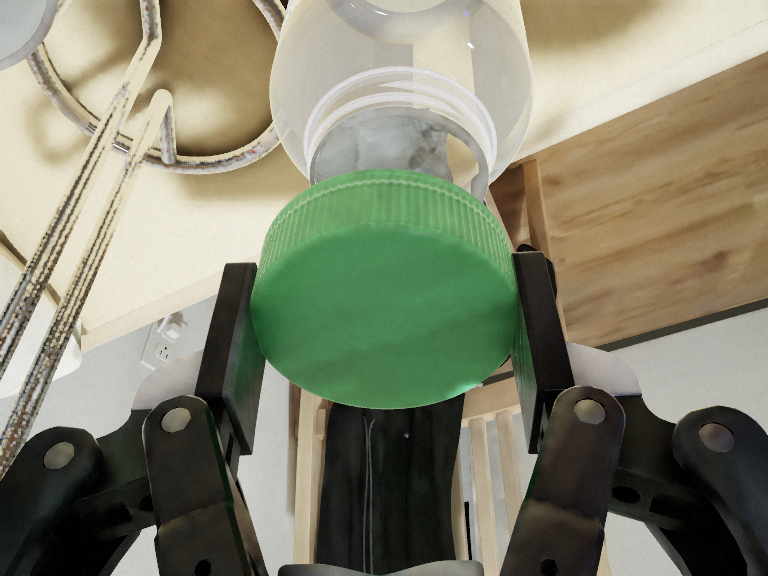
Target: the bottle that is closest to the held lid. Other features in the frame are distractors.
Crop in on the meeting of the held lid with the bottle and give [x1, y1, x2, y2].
[230, 0, 600, 370]
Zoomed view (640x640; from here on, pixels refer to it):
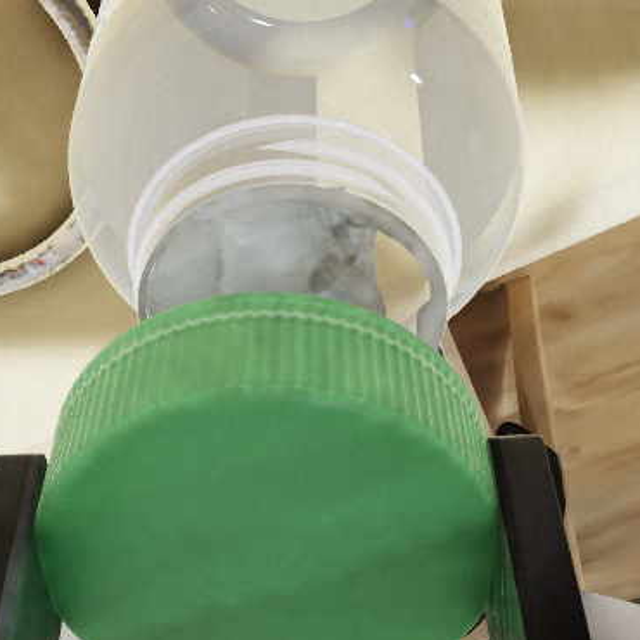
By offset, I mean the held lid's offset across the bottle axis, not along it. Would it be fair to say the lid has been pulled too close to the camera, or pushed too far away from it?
pulled
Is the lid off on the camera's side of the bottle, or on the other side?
the camera's side
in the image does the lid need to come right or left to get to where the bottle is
right
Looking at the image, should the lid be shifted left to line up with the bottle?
No
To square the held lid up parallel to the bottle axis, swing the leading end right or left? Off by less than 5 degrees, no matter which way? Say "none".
none
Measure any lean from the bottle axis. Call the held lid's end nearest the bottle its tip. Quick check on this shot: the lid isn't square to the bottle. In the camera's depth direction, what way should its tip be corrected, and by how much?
Toward the camera, 6°
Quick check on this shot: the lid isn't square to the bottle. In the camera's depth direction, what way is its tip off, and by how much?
Away from the camera, 6°
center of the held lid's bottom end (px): [269, 471]
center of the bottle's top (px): [291, 315]
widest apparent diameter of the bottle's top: 314 px
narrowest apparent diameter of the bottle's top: 239 px
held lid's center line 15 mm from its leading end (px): [268, 551]
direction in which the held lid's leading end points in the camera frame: [0.02, -0.69, 0.72]
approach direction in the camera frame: [0.03, -0.77, 0.64]
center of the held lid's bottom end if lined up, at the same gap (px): [287, 475]
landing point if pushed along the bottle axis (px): [276, 311]
